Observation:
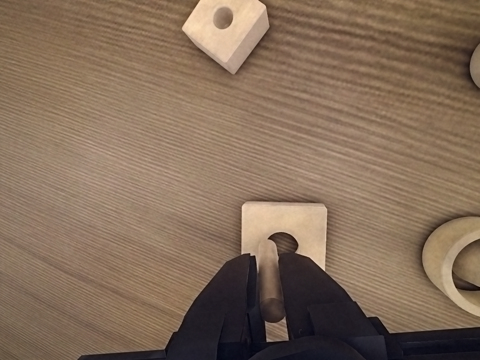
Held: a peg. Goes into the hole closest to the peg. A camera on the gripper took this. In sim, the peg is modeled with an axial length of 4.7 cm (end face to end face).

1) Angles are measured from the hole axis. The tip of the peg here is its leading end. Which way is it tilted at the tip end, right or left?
left

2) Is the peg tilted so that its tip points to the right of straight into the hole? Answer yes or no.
no

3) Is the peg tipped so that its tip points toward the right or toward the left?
Its tip points toward the left.

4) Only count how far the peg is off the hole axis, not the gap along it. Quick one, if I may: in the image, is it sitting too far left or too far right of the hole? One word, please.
left

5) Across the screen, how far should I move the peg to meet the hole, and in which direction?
7.2 mm to the right

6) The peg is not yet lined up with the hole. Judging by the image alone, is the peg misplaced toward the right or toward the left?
Toward the left

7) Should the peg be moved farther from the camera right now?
Yes

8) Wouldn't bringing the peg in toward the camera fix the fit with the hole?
No
